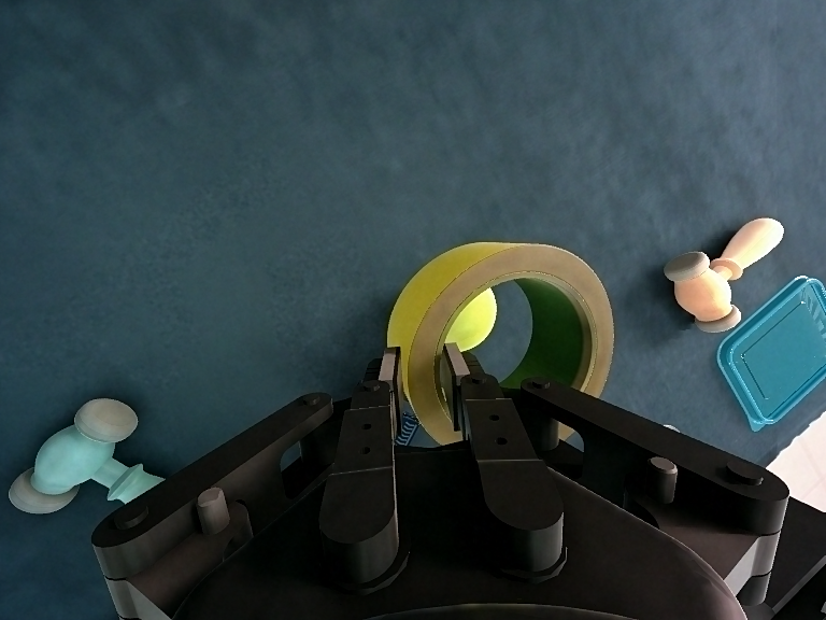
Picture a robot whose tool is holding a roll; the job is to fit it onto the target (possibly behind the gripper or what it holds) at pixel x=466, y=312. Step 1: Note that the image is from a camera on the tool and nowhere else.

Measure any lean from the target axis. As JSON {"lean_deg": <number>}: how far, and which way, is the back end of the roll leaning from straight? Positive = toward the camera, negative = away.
{"lean_deg": -6}
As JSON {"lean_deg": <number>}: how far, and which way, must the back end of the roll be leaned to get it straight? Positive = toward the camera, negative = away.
{"lean_deg": 6}
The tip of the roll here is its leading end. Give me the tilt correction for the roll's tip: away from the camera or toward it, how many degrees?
Away from the camera, 6°
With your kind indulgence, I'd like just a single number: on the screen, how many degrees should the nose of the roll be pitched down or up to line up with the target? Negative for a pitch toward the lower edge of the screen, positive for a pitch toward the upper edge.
-7°
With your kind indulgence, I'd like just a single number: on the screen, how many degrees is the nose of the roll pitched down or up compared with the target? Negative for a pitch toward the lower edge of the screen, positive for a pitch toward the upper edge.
+7°
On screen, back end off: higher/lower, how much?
Lower, 7°
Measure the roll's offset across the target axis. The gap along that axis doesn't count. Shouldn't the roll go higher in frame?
Yes
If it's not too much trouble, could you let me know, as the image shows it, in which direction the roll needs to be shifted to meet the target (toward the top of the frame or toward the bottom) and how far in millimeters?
Toward the top of the frame, 10.2 mm
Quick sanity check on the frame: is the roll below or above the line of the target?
Below
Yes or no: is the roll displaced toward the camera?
Yes
